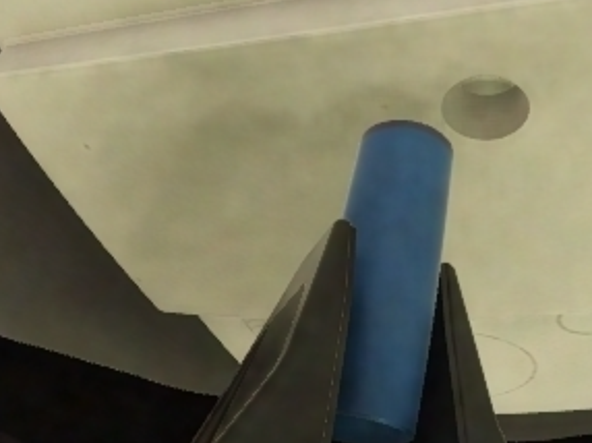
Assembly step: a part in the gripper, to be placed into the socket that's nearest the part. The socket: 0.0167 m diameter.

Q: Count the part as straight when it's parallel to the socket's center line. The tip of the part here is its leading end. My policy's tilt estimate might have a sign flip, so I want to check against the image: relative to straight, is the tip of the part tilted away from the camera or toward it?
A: The tip is tilted toward the camera.

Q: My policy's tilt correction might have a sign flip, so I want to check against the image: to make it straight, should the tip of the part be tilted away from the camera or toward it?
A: The tip should be tilted away from the camera.

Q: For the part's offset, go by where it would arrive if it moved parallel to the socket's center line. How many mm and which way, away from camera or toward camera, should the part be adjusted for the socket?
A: 3.8 mm away from the camera.

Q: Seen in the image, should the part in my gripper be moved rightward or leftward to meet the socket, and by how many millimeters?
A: Rightward, 13.6 mm

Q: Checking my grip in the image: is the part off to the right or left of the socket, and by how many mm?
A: Left, 13.6 mm
